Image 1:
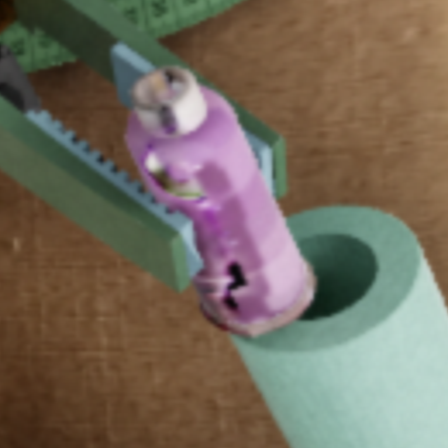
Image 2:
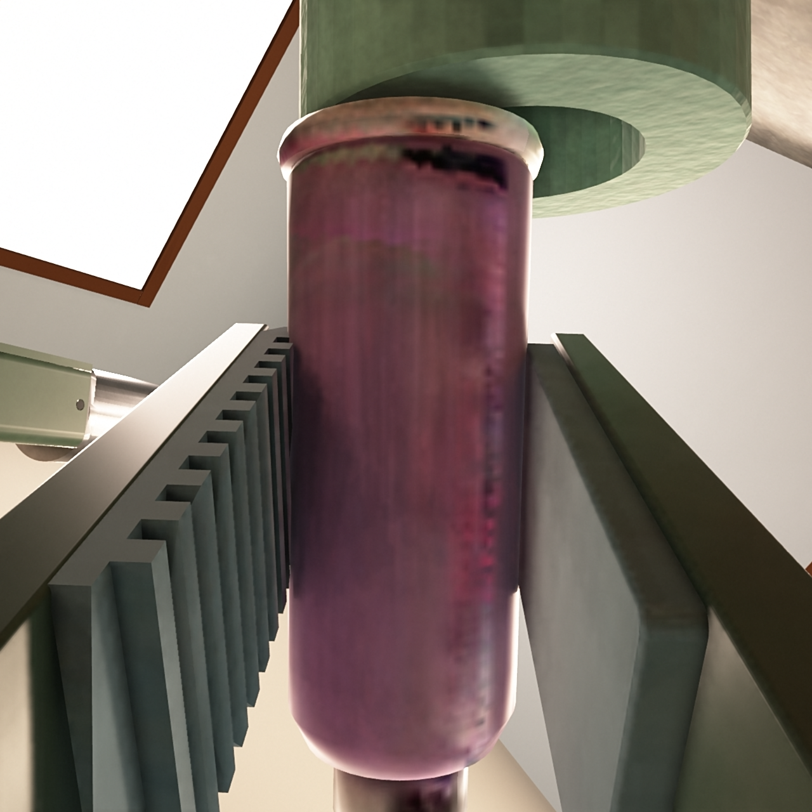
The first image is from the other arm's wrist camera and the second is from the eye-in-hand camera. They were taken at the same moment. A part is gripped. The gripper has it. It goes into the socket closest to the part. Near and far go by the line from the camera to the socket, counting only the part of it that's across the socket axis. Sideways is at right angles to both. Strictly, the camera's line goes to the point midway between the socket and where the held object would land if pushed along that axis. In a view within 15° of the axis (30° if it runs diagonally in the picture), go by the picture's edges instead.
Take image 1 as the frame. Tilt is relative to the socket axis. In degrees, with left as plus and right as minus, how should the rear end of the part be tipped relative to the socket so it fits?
+2°
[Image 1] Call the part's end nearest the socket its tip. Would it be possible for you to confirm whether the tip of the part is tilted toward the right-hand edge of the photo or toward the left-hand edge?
It is tilted toward the left-hand edge.
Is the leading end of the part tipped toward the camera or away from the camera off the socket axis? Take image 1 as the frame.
Away
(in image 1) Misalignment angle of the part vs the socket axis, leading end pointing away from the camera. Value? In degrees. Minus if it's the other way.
2
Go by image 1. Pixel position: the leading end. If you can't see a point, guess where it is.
(258, 293)
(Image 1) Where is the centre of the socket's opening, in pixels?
(317, 276)
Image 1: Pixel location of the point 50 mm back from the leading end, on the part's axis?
(194, 148)
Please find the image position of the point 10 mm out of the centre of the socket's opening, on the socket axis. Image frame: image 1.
(304, 248)
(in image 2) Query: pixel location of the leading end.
(410, 147)
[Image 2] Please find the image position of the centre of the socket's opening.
(515, 161)
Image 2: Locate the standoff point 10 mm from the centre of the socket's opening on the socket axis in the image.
(514, 247)
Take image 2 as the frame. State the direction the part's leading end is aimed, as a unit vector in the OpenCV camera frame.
[0.00, -1.00, -0.03]
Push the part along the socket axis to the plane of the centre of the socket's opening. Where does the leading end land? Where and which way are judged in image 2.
(410, 134)
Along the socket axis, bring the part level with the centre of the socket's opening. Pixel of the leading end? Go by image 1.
(260, 297)
